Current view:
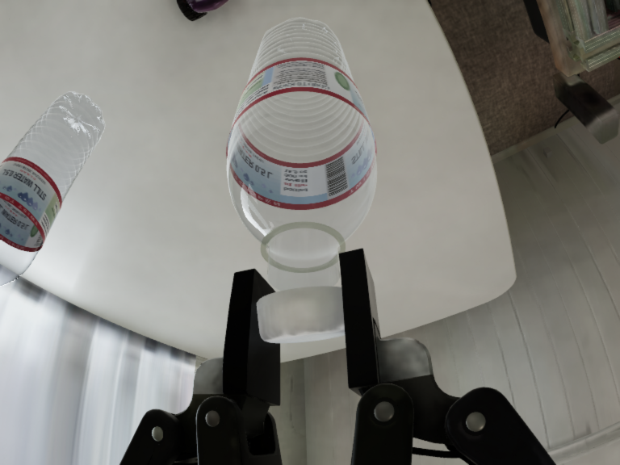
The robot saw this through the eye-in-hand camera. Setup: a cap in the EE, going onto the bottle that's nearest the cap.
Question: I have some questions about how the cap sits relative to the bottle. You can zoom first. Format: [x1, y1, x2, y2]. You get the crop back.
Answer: [230, 230, 370, 370]
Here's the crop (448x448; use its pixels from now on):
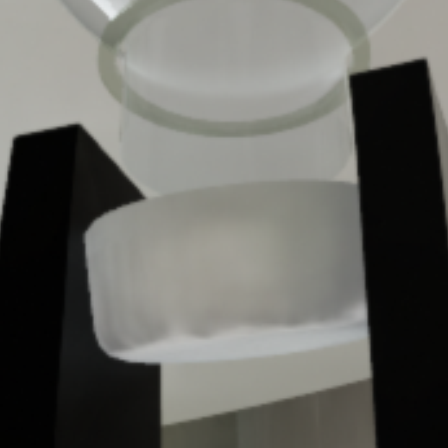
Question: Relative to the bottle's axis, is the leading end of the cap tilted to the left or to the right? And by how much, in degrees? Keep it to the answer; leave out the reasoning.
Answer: Left, 5°
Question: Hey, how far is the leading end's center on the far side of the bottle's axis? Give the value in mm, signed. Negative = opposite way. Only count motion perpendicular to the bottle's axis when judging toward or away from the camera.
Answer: 0.1
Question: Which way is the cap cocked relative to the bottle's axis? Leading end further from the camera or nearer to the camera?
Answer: Nearer
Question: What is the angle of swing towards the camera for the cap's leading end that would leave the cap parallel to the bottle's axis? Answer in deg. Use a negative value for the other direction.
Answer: -14
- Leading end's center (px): [238, 220]
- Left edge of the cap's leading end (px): [85, 234]
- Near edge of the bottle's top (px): [234, 87]
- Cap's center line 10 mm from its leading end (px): [250, 327]
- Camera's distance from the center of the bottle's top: 9.9 cm
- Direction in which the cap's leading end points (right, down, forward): [-0.11, -0.91, 0.41]
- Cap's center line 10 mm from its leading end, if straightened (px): [241, 321]
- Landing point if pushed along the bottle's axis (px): [237, 153]
